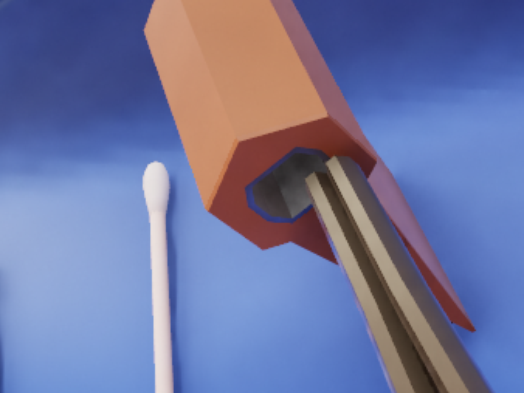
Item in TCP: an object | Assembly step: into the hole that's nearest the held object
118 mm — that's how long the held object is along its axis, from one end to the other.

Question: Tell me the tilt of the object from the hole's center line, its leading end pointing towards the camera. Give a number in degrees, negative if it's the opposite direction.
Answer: 2
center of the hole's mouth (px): (294, 186)
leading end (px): (332, 177)
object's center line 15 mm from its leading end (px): (384, 280)
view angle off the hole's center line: 44 degrees
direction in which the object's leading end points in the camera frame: [-0.38, -0.68, 0.63]
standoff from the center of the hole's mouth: 1.0 mm
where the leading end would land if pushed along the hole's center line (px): (329, 171)
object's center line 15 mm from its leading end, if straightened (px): (380, 277)
